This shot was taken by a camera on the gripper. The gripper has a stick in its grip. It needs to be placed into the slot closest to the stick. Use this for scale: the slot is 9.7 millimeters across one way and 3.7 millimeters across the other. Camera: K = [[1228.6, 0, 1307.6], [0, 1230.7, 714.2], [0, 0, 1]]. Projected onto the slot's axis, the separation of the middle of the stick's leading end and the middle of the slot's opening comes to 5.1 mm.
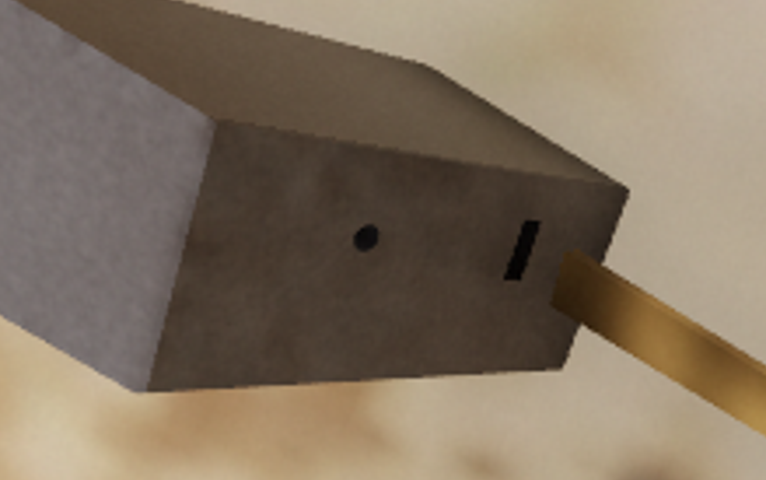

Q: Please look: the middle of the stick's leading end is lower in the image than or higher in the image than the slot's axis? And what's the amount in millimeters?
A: 0 mm
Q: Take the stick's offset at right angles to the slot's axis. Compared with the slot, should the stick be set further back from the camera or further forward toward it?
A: Further forward
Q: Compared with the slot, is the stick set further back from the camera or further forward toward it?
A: Further back
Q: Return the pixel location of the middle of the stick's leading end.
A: [564, 277]
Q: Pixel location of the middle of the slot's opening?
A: [522, 250]
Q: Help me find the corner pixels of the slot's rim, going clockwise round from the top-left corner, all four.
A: [524, 219], [541, 221], [520, 280], [503, 280]
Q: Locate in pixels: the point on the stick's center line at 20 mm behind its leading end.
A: [681, 349]
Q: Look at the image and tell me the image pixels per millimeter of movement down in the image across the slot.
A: 6.7
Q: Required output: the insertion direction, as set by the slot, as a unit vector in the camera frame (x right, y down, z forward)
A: [-0.85, -0.52, -0.09]
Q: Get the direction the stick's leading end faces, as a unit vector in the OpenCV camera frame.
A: [-0.85, -0.52, -0.08]
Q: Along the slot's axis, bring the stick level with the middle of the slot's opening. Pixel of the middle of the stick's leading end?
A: [533, 259]
